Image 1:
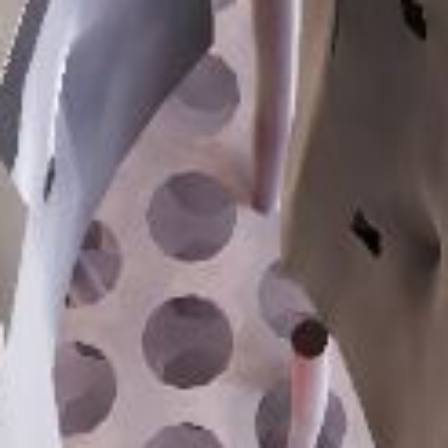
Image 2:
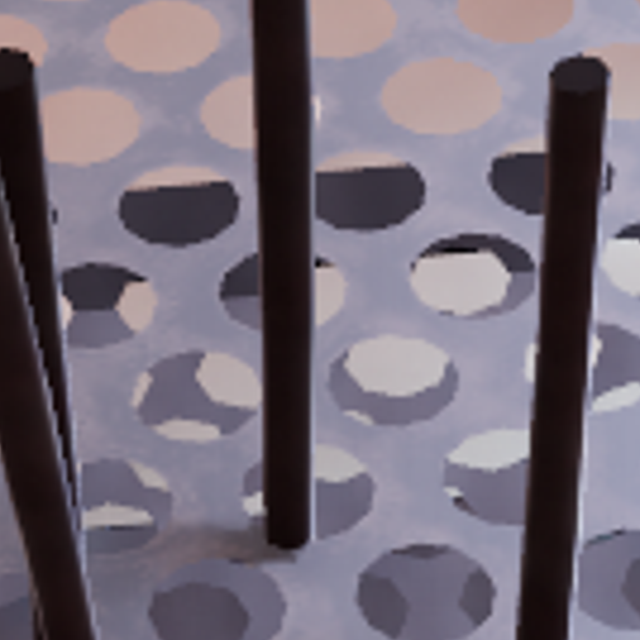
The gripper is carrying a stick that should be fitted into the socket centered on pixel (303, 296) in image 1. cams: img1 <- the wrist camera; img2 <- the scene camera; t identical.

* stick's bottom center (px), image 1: (265, 199)
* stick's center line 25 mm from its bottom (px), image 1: (261, 126)
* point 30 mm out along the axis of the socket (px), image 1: (309, 242)
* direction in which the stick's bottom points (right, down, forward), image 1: [0.01, 0.36, 0.93]
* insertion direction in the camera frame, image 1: [-0.01, 0.31, 0.95]
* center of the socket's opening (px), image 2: (425, 594)
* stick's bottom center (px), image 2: (289, 534)
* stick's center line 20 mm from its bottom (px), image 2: (270, 264)
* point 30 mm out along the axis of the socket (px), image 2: (445, 183)
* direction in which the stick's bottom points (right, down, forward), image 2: [0.16, 0.63, 0.76]
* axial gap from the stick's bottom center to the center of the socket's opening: 0.8 mm
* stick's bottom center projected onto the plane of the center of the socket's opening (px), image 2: (289, 543)
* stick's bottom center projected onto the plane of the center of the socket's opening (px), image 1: (265, 201)
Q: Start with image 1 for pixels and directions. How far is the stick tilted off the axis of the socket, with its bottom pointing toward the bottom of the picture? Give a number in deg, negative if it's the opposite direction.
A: 3.4
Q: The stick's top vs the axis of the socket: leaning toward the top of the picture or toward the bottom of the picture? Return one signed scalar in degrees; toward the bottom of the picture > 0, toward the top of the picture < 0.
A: -3.4
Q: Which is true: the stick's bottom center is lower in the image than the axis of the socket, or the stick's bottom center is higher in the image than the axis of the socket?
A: higher
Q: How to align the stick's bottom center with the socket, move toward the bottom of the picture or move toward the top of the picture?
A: down
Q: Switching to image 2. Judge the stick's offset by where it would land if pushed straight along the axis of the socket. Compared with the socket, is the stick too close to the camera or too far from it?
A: Too far
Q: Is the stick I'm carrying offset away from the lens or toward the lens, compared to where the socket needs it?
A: It's offset away from the lens.
